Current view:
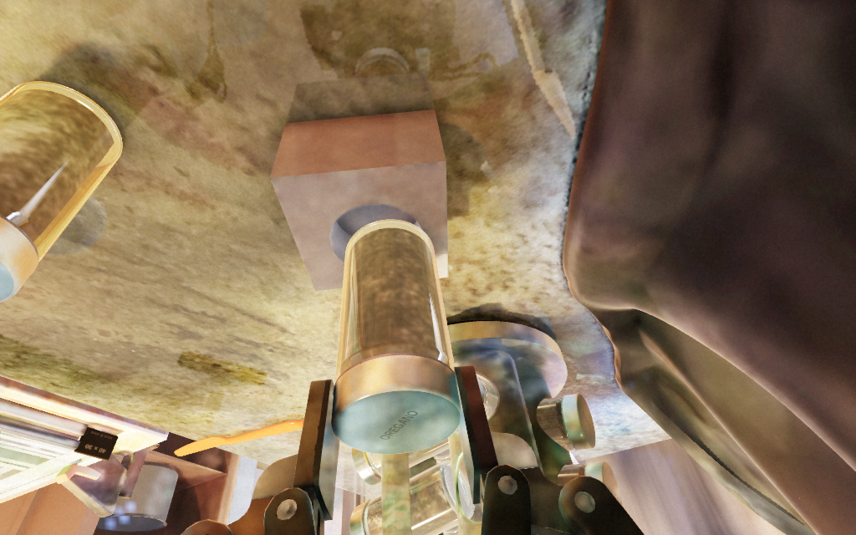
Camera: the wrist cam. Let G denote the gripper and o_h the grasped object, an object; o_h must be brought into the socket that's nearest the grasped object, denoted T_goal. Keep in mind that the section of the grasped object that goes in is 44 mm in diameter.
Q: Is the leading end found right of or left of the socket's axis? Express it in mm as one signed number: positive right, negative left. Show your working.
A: Leading end at (390, 252), socket at (376, 240)
Gap along the axis ≈ 4.2 mm
Pushed straight in, it lands at (389, 247)
Its miss has a component of 12.8 px right
Scale that way ≈ 1.99 px/mm
Offset = 12.8 / 1.99 = 6.4 mm
So: 6.4
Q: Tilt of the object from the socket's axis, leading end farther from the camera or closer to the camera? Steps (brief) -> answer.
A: Leading end at (390, 252)
50 mm back along its center line: (393, 329)
If it were straight, that would be at (393, 336)
The difference has a component of 6.7 px closer to the camera
At about 1.36 px/mm, that's 6.7 / 1.36 = 4.9 mm
Its back end leans asin(4.9 / 50) = 6° that way, so its leading end points farther from the camera
So: Farther
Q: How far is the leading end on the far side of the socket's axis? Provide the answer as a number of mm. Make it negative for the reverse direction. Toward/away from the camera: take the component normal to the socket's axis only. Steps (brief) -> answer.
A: Leading end at (390, 252), socket at (376, 240)
Gap along the axis ≈ 4.2 mm
Pushed straight in, it lands at (389, 247)
Its miss has a component of 6.9 px farther from the camera
Scale that way ≈ 1.44 px/mm
Offset = 6.9 / 1.44 = 4.8 mm
So: 4.8
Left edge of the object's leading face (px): (347, 254)
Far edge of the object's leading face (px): (390, 283)
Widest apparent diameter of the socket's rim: 93 px
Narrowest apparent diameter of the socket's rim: 68 px
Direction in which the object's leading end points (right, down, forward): [-0.10, -0.66, 0.75]
